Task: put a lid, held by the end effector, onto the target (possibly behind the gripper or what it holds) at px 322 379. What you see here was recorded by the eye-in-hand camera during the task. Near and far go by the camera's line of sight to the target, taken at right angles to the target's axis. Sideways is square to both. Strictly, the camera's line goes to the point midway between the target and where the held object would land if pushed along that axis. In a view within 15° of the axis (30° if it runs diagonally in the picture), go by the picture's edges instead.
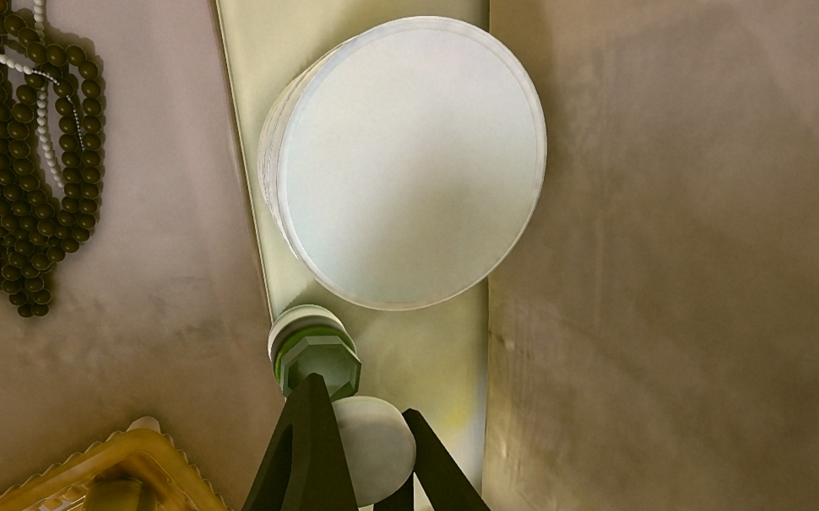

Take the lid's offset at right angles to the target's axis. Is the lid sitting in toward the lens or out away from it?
out

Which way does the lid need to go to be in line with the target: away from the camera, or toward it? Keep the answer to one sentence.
It needs to go toward the camera.

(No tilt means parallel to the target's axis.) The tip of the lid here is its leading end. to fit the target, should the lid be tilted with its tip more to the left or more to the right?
left

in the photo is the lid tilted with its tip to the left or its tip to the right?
right

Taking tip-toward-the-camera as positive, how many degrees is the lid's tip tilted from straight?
1.9 degrees
